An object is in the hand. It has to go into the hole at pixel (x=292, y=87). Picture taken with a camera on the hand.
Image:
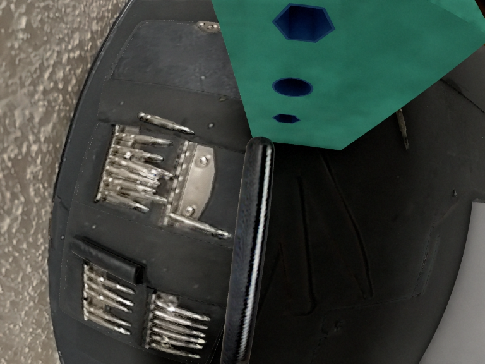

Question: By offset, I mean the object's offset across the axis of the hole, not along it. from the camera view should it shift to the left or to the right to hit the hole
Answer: to the right
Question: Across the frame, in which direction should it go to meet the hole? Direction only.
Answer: right
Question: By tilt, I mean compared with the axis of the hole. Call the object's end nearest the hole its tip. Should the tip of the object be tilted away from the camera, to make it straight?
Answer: Yes
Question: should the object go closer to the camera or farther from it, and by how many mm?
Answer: farther from the camera, 9.4 mm
